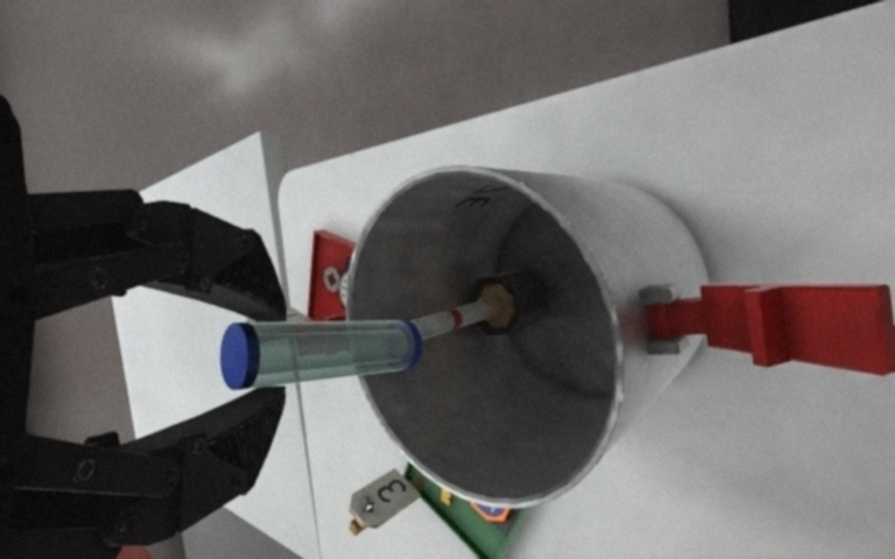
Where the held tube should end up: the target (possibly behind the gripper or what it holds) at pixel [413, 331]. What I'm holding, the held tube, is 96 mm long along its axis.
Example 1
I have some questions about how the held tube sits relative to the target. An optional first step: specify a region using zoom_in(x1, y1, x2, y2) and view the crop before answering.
zoom_in(340, 290, 460, 410)
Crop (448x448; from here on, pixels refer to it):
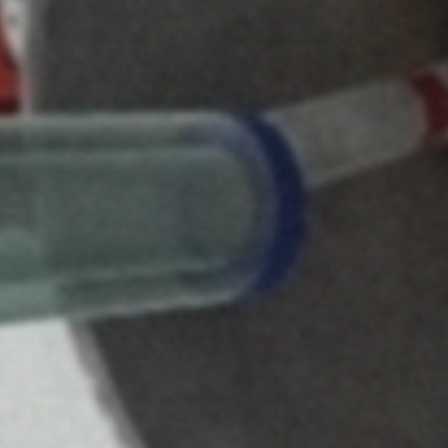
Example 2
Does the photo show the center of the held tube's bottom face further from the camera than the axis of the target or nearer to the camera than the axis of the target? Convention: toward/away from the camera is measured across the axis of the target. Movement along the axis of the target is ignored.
Further
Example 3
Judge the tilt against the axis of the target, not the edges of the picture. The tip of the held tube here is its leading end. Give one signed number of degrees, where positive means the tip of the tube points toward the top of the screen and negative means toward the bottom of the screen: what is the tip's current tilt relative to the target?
-11
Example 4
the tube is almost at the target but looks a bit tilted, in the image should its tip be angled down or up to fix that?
its tip should be angled up.
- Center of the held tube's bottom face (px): (243, 204)
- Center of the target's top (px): (274, 154)
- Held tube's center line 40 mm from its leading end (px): (23, 219)
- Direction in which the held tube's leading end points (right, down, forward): [0.68, 0.06, 0.73]
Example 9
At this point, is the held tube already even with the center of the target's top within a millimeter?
No
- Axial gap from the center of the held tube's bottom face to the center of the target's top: 7 mm
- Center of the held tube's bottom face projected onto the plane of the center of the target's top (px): (274, 194)
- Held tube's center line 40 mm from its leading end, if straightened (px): (33, 275)
